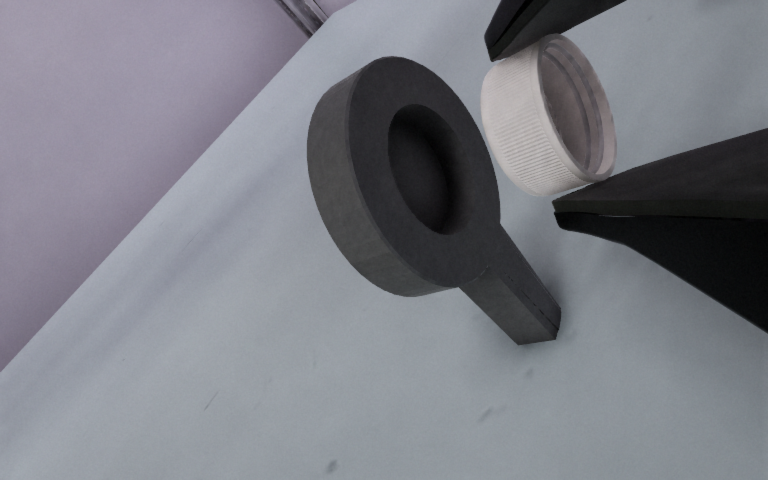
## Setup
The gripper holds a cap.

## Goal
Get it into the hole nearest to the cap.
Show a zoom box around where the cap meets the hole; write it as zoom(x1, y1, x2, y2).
zoom(360, 50, 650, 340)
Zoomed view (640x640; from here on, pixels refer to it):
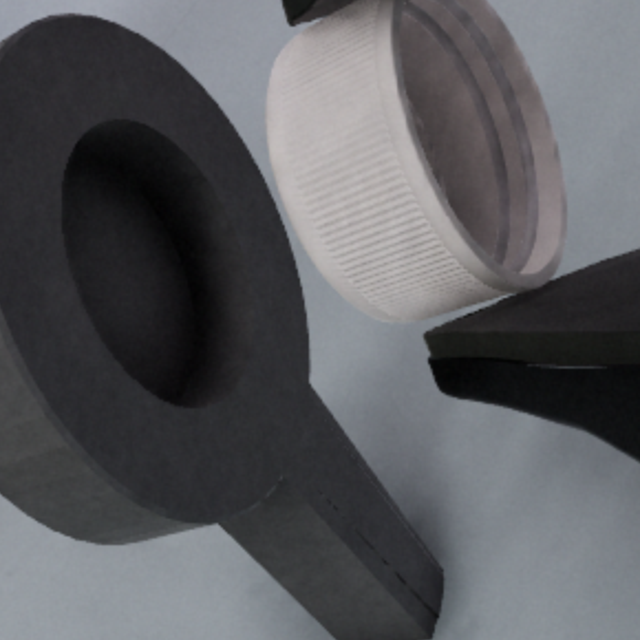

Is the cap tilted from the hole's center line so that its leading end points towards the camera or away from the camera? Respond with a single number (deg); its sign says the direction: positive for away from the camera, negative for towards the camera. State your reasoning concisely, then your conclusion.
If it were straight, the cap would be seen about 65° from end-on
It's seen about 62° from end-on
Its tail end leans 65 - 62 = 3° towards the camera, so its leading end points away from the camera
Answer: 3
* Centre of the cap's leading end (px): (351, 180)
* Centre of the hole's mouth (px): (164, 262)
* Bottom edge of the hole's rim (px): (220, 401)
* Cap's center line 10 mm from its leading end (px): (446, 141)
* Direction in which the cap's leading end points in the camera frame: [-0.69, 0.23, 0.68]
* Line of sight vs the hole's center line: 57 deg
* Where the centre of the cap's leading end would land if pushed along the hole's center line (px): (162, 259)
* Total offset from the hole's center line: 0.4 mm
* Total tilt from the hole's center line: 3 deg
